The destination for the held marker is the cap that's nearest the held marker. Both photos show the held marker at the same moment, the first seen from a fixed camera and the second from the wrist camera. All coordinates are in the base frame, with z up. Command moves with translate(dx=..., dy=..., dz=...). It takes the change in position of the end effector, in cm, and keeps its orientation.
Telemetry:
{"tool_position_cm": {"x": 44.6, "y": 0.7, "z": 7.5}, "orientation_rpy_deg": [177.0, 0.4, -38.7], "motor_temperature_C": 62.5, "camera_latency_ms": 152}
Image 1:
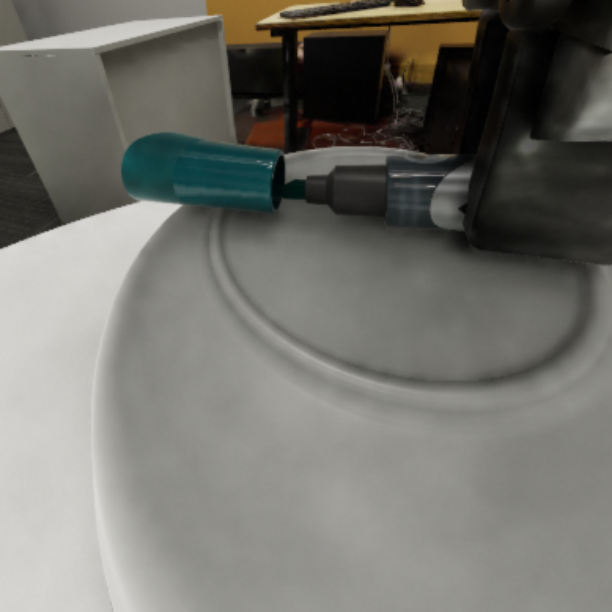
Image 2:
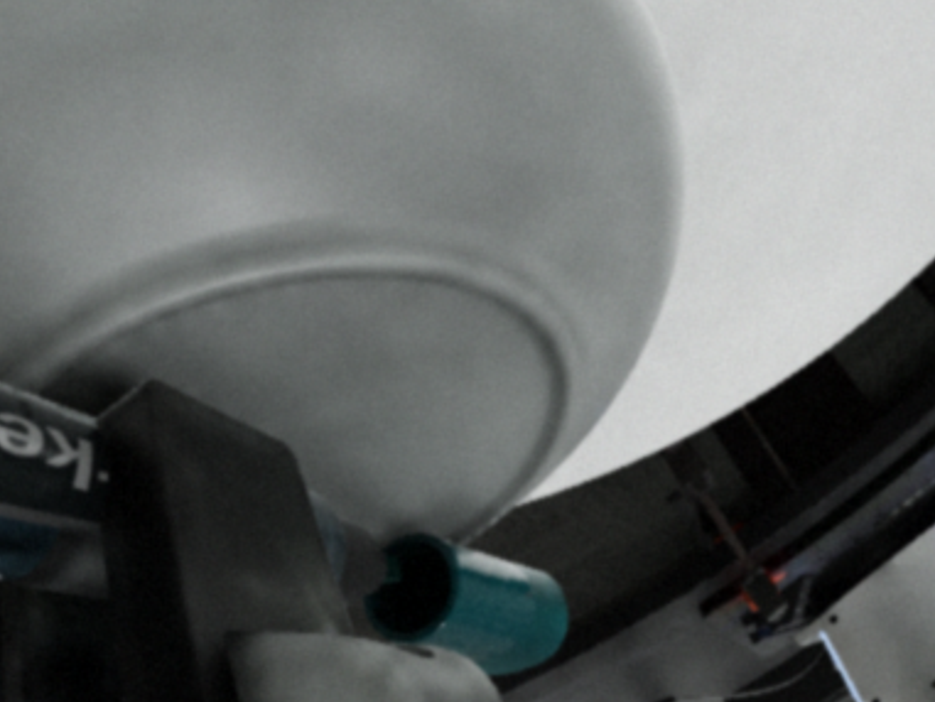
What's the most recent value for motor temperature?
62.5 C
